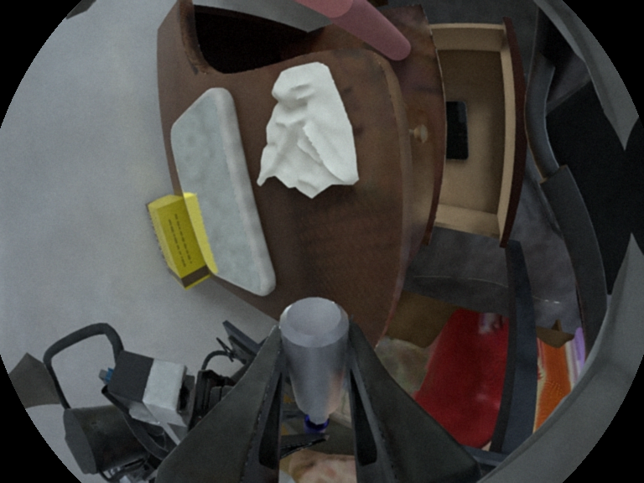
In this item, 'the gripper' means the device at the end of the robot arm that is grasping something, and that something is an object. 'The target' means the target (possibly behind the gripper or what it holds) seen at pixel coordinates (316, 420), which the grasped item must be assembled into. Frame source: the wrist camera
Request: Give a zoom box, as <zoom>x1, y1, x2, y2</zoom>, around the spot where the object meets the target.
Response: <zoom>270, 360, 370, 460</zoom>
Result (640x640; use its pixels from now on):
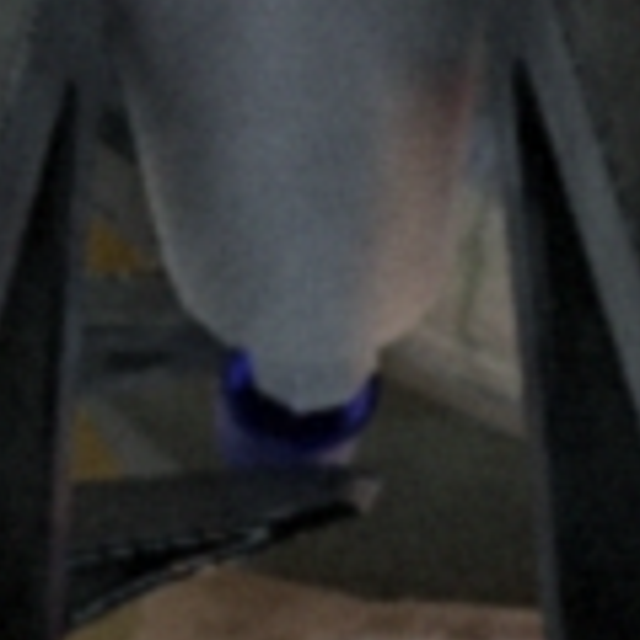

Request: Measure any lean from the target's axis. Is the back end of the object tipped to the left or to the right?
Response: left

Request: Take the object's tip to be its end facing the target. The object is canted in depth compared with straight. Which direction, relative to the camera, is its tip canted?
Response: Toward the camera

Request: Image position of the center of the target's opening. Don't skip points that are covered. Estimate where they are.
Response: [300, 383]

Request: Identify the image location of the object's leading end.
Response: [311, 356]

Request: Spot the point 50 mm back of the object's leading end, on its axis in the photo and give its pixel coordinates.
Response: [298, 153]

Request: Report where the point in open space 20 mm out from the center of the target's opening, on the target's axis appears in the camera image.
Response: [317, 335]

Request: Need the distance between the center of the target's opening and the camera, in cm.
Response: 18.5 cm

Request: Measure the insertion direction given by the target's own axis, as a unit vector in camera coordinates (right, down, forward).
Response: [-0.10, 0.85, 0.51]

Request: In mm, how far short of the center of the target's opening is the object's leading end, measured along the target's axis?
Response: 10 mm

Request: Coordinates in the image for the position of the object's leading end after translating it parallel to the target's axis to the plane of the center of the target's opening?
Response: [303, 380]

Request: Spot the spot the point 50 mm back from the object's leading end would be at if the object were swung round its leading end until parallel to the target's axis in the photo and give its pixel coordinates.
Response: [367, 190]

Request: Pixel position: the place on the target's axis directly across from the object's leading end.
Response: [308, 360]
